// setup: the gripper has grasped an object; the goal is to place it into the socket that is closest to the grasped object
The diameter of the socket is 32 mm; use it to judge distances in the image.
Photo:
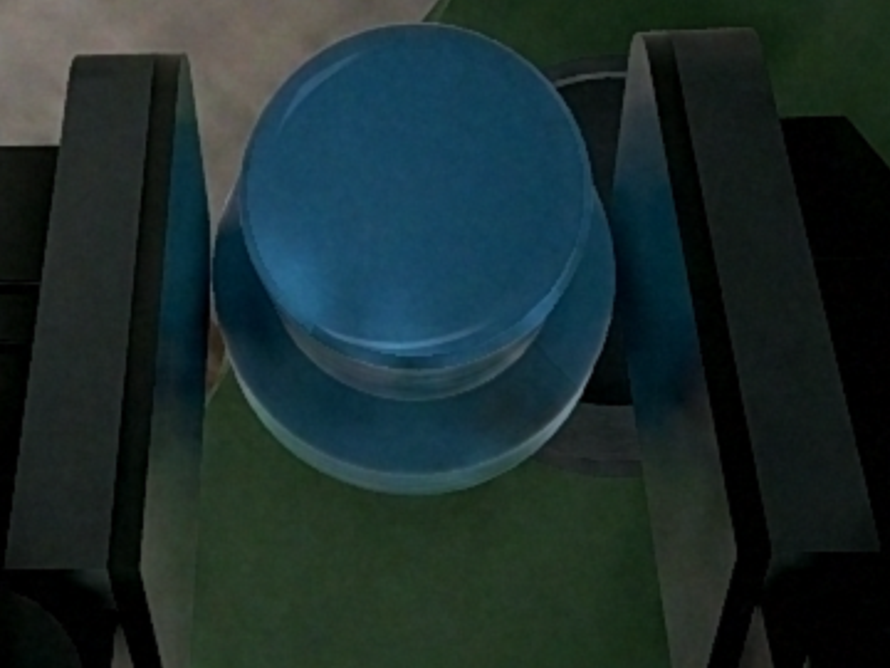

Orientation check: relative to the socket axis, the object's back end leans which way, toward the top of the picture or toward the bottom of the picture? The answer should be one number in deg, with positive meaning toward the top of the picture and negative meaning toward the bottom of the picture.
14
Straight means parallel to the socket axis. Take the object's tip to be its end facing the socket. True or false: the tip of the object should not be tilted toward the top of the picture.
False
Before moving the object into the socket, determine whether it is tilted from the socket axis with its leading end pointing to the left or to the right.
left
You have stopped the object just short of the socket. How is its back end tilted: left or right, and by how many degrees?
Right, 6°
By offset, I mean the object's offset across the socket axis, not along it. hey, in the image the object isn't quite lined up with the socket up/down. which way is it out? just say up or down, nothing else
down
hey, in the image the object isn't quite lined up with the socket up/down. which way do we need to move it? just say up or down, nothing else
up
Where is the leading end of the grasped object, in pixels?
(410, 305)
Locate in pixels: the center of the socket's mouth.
(614, 267)
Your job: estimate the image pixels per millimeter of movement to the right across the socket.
12.4
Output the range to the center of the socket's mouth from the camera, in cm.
15.5 cm
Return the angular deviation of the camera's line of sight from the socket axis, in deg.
5°
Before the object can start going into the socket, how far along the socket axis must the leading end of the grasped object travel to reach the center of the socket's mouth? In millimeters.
Unclear when looking along the axis: roughly 9 to 25 mm. A side view would help.
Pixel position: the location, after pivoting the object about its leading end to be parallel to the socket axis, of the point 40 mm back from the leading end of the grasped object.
(334, 381)
